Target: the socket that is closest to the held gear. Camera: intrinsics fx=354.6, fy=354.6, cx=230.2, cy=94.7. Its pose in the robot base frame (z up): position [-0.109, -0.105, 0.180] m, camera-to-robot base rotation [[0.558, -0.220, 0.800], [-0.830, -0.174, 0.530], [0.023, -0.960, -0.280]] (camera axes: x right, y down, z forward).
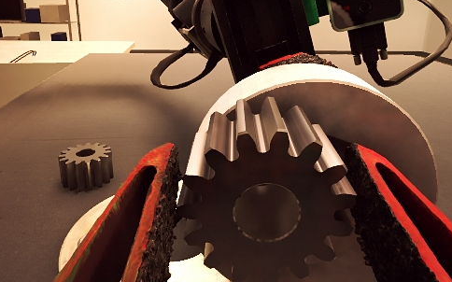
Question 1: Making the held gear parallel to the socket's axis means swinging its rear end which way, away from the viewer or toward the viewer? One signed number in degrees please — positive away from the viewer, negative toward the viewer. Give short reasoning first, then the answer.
Leading end at (259, 163)
20 mm back along its center line: (264, 200)
If it were straight, that would be at (264, 200)
The difference has a component of 0.1 px away from the viewer
At about 3.55 px/mm, that's 0.1 / 3.55 = 0.0 mm
Its rear end leans asin(0.0 / 20) = 0° that way
So: 0
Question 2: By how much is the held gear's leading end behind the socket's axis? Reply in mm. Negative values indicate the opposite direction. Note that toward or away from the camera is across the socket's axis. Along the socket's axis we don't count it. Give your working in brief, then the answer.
Leading end at (259, 163), socket at (309, 202)
Gap along the axis ≈ 3.4 mm
Pushed straight in, it lands at (258, 158)
Its miss has a component of 55.2 px toward the viewer
Scale that way ≈ 2.81 px/mm
Offset = 55.2 / 2.81 = 19.6 mm
So: -19.6
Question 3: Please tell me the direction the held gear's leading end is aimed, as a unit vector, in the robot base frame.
[0.83, 0.55, 0.00]
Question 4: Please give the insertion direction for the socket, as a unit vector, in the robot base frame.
[0.84, 0.55, 0.00]
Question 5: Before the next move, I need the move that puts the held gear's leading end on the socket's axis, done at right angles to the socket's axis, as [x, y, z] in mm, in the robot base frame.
[9.4, -14.4, -15.3]
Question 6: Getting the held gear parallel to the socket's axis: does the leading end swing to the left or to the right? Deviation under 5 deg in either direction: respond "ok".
ok
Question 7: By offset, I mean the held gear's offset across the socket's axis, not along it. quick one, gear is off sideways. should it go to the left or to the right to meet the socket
to the right
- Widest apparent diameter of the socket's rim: 148 px
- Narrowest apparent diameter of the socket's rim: 128 px
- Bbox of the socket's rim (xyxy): [236, 134, 383, 264]
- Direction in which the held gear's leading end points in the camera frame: [0.01, -0.28, 0.96]
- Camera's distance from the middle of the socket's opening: 12.2 cm
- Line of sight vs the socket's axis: 35 deg
